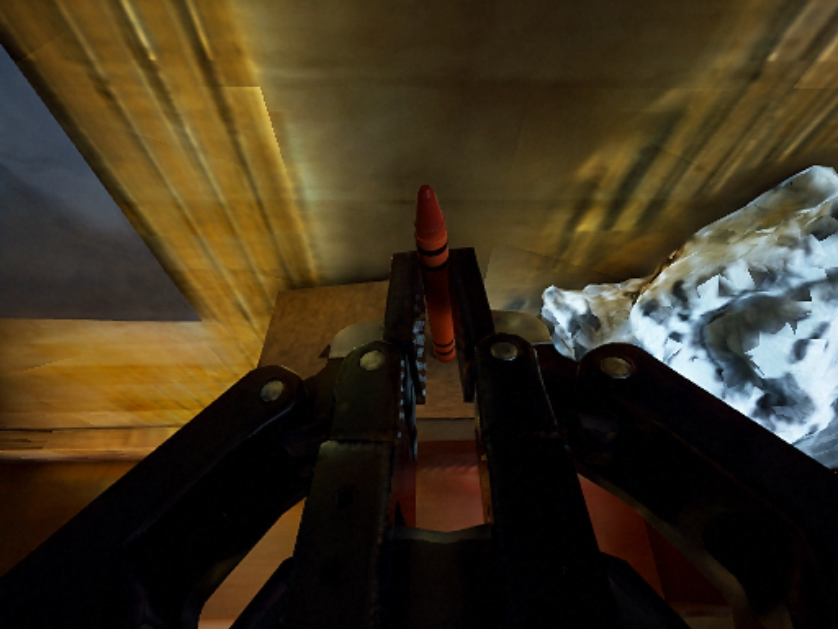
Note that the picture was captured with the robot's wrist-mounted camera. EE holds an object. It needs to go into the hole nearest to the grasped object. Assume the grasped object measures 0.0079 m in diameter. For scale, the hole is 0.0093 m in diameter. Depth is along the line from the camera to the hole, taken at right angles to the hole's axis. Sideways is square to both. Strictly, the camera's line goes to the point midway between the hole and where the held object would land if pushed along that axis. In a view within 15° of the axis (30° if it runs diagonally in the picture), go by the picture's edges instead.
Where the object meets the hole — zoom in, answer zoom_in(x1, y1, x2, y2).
zoom_in(360, 290, 530, 460)
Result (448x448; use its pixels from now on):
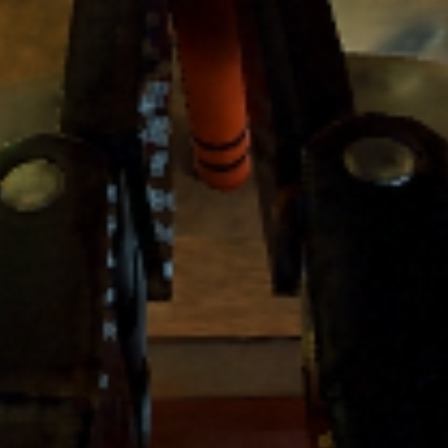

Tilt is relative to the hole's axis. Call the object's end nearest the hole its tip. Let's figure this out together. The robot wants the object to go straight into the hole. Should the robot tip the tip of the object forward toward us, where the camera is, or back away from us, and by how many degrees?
Forward toward us, 5 degrees.

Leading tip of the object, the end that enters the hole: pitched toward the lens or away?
Away

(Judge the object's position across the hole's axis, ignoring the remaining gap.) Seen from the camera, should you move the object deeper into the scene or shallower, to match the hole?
Deeper

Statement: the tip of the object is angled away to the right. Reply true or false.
false

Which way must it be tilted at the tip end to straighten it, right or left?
right
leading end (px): (223, 170)
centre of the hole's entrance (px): (204, 151)
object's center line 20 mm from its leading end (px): (216, 106)
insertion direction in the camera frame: [0.28, 0.49, 0.83]
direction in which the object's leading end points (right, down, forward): [0.10, 0.50, 0.86]
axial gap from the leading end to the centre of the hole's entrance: 2 mm
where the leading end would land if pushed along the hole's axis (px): (226, 175)
